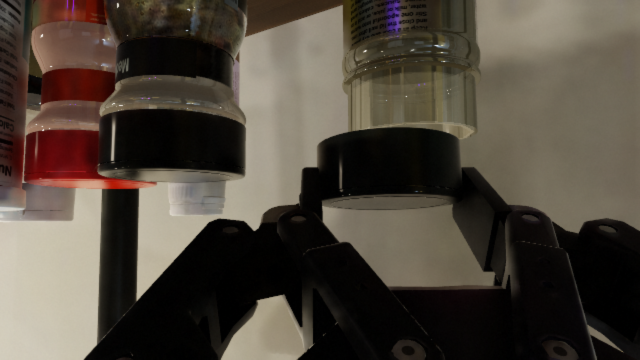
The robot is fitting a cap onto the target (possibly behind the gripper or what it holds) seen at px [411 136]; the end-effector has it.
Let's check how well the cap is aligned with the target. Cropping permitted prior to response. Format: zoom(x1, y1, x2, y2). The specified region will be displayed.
zoom(250, 0, 550, 300)
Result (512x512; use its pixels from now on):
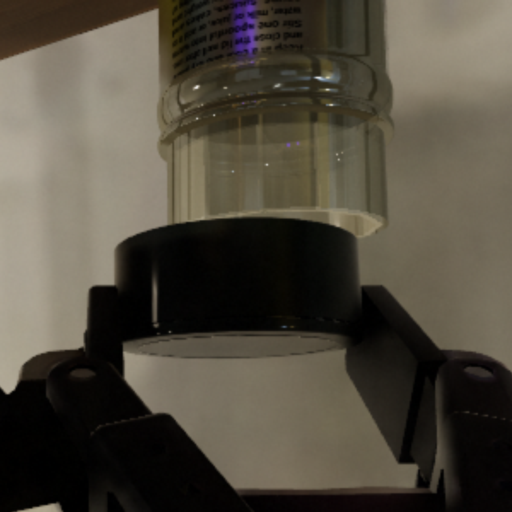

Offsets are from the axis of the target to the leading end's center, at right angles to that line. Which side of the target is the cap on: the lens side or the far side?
the lens side

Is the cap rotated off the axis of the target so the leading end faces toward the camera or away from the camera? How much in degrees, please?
away, 4°

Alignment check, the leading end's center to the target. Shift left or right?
right

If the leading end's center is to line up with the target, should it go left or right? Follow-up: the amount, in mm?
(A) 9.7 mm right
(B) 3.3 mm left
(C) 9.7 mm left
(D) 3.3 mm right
A

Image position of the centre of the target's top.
x=275, y=232

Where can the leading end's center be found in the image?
x=233, y=250

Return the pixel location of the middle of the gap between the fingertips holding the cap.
x=232, y=321

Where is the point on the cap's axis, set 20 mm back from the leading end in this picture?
x=235, y=338

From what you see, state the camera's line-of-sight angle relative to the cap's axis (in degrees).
76°

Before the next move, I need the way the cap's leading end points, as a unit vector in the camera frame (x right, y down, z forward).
[-0.01, -0.99, 0.17]

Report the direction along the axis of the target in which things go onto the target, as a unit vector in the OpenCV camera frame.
[-0.01, -1.00, 0.10]

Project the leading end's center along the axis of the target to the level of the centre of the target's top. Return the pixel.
x=232, y=226

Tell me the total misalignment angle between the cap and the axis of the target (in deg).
4°
